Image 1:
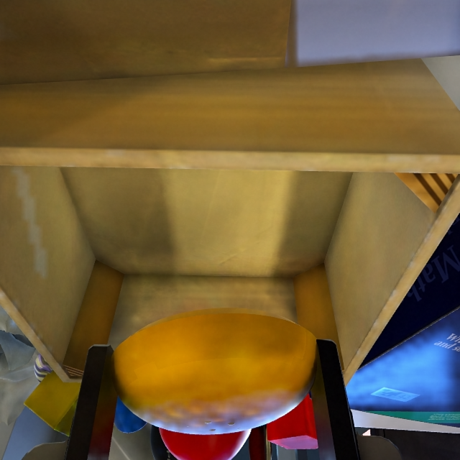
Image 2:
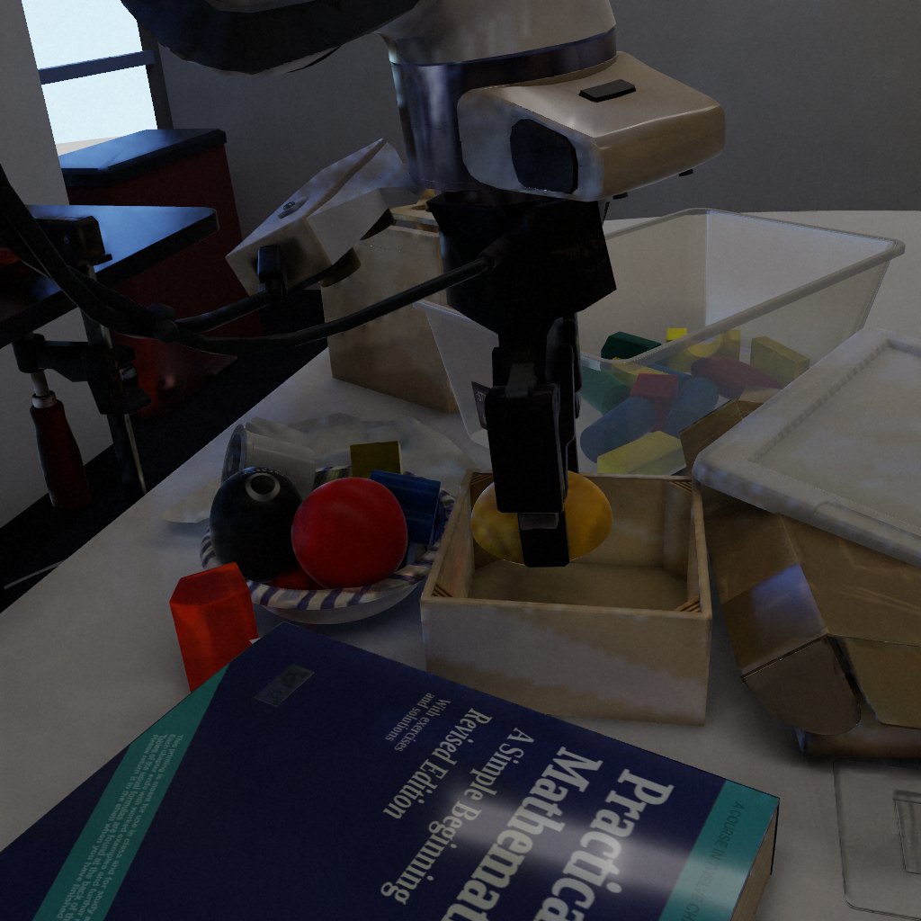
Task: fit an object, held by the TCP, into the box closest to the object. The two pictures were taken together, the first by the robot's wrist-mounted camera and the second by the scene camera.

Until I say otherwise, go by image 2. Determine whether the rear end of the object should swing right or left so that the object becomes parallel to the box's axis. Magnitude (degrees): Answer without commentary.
Right, 2°
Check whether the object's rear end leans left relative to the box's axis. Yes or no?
Yes
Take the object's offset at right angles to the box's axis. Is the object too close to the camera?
Yes.
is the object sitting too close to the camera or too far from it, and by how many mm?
too close to the camera, 5.0 mm
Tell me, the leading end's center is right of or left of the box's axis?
Left
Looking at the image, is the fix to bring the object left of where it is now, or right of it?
The fix is to bring it right.
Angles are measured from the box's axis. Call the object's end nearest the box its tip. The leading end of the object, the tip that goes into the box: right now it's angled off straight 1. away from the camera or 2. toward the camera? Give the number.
1
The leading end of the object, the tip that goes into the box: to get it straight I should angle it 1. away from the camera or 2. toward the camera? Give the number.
2
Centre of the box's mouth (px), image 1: (197, 312)
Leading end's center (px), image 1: (216, 352)
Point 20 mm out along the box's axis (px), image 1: (192, 371)
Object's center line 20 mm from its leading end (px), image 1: (219, 412)
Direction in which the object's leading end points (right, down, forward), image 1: [-0.08, -0.76, 0.65]
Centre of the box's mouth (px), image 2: (572, 533)
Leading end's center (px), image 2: (541, 526)
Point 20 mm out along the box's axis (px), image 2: (572, 499)
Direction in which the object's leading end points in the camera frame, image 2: [0.10, 0.84, 0.53]
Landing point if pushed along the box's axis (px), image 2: (541, 538)
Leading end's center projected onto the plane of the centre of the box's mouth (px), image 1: (217, 333)
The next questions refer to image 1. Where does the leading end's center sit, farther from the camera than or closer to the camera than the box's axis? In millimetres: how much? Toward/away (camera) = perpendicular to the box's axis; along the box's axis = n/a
Farther, 14.4 mm
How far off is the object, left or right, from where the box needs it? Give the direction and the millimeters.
7.3 mm right
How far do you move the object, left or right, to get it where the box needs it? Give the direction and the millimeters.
7.3 mm left
